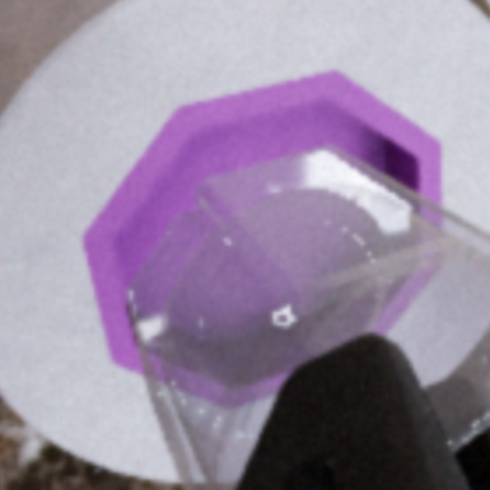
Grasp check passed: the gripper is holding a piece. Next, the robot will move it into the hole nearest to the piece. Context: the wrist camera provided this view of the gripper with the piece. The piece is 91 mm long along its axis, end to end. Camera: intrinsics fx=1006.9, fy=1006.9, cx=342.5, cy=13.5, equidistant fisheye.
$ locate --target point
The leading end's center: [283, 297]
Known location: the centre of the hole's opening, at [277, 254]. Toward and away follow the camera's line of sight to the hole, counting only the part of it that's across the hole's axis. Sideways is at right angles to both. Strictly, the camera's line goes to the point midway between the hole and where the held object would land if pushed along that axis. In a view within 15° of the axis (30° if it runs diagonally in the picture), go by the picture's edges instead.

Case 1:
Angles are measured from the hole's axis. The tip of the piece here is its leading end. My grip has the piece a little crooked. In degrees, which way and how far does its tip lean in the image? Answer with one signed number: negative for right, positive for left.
5°
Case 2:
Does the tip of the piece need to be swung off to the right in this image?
Yes.
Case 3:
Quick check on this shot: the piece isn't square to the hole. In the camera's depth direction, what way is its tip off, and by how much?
Away from the camera, 3°
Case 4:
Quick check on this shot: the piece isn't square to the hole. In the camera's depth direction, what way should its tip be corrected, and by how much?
Toward the camera, 3°
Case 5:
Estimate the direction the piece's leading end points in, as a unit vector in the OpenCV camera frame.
[-0.44, -0.24, 0.87]
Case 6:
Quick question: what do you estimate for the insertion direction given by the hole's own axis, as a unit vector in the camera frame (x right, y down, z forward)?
[-0.40, -0.32, 0.86]
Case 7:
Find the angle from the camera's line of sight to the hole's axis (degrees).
38°
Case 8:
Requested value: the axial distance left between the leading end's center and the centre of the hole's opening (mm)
12.4 mm
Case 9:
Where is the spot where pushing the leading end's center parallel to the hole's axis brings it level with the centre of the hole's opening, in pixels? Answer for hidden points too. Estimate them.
[263, 265]
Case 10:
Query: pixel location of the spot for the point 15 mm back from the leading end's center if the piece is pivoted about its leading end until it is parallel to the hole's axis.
[311, 340]
